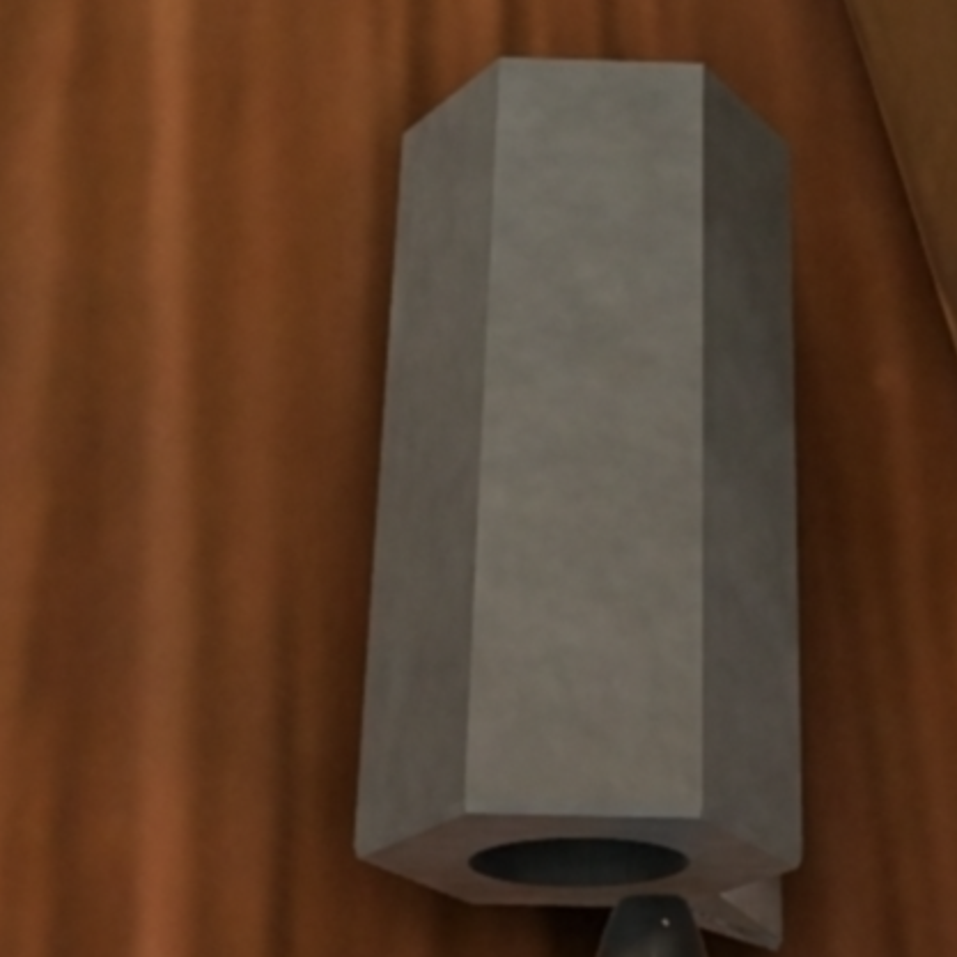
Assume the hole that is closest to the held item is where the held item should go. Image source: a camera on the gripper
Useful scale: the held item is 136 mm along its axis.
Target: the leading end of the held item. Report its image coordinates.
x=652, y=893

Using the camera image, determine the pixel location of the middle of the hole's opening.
x=578, y=863

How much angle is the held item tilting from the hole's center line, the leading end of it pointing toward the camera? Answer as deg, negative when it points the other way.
+13.7

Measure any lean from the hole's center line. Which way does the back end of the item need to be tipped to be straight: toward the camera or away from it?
The back end needs to be tipped toward the camera.

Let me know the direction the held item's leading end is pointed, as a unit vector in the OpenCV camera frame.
[0.01, -0.94, 0.35]

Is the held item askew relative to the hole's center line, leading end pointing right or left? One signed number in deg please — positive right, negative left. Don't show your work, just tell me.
-0.1

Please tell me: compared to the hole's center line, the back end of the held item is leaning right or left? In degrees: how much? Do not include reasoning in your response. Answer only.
Right, 0.1 deg

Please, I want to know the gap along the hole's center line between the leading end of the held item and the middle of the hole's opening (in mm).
1 mm

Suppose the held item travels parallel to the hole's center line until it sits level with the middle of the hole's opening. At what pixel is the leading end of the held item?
x=652, y=871

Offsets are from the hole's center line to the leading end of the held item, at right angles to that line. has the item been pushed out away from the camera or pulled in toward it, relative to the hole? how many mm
pushed out away from the camera, 2 mm

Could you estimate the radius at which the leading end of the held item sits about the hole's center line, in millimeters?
4 mm
